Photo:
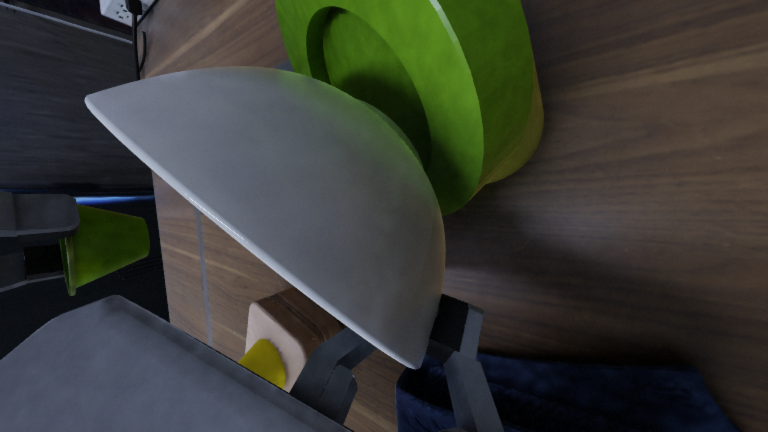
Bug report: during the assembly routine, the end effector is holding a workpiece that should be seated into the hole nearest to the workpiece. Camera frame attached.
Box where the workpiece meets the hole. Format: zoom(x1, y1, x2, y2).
zoom(190, 10, 530, 350)
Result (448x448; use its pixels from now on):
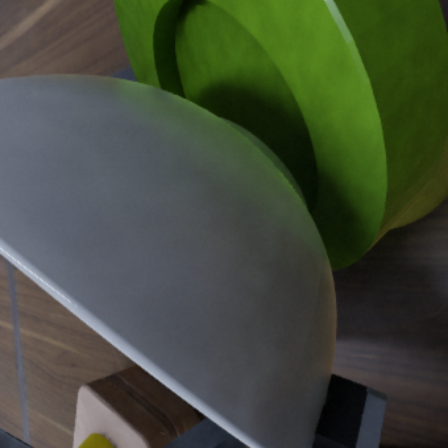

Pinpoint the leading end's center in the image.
(244, 186)

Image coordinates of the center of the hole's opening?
(229, 136)

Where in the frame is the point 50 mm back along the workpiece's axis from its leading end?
(152, 283)

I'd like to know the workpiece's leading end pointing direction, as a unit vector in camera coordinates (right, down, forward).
[0.61, -0.73, 0.30]

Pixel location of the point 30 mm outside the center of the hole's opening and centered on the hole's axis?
(163, 182)

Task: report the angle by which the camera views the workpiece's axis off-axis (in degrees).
63.0 deg

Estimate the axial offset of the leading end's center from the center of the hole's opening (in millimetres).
5 mm

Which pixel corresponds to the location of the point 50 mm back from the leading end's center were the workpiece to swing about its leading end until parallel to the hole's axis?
(137, 268)

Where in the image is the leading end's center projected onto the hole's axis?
(219, 143)

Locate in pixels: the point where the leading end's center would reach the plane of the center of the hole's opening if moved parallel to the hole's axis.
(253, 179)

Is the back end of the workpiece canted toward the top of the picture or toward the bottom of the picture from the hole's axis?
Down

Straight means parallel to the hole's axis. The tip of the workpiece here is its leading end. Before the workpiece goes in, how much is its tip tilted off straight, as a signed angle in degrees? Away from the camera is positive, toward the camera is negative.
+2.7°

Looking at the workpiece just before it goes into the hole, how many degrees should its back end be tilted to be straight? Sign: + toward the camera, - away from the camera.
-2.7°

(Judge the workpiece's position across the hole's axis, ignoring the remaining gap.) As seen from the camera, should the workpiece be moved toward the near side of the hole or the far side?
near

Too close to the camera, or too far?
Too far.

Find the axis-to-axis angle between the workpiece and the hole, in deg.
8.3 deg
